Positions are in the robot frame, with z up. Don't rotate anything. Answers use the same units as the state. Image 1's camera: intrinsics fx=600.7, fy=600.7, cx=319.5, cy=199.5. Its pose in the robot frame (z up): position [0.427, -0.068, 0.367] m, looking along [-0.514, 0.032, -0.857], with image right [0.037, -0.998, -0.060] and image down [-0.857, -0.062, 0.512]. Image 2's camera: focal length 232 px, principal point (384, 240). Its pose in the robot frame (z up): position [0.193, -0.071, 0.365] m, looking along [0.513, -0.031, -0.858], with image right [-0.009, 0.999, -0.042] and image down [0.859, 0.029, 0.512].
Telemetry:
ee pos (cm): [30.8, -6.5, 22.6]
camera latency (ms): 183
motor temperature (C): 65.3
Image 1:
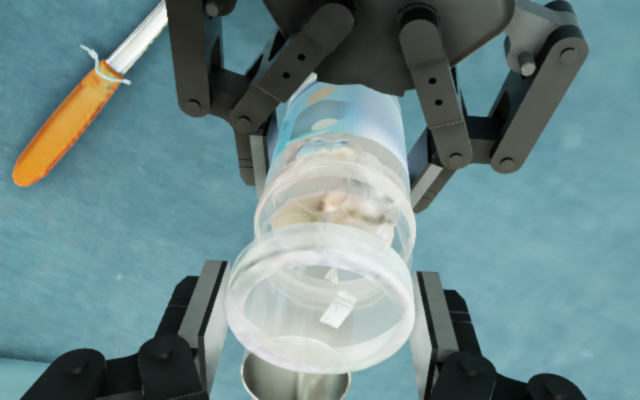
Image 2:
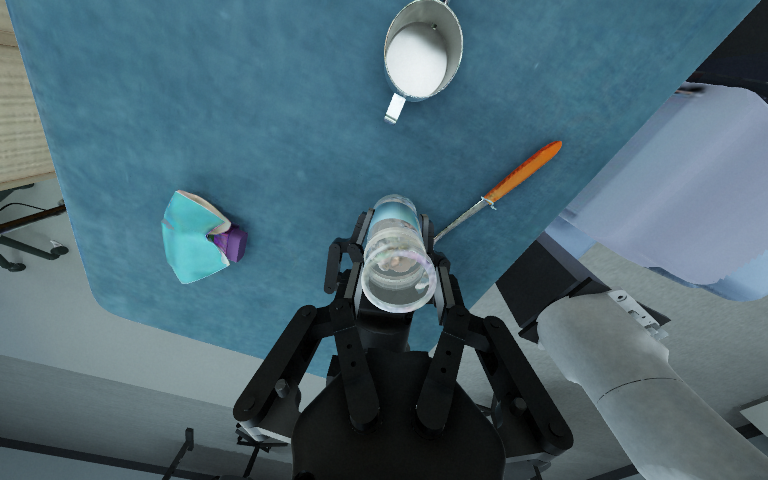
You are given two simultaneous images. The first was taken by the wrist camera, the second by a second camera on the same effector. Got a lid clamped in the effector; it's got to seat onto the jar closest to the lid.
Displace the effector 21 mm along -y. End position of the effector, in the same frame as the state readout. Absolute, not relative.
[30.8, -8.6, 22.6]

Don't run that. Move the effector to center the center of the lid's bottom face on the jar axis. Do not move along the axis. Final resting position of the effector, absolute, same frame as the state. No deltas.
[31.1, -6.7, 22.6]
